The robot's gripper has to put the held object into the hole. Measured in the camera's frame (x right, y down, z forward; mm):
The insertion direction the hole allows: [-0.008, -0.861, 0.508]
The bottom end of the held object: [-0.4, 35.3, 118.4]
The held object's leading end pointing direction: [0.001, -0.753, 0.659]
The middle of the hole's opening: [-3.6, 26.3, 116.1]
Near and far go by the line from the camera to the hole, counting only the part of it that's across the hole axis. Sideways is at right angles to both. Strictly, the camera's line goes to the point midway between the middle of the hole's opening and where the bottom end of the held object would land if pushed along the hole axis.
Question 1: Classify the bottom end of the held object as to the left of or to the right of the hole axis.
Right
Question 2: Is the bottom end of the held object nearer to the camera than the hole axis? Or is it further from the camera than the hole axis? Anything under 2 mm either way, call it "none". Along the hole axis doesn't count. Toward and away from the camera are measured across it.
Further
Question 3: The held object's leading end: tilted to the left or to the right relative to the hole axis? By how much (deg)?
Right, 0.6 degrees
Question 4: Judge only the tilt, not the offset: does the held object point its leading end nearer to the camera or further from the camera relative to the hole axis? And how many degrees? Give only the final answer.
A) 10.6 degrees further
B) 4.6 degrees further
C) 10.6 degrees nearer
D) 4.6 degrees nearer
A
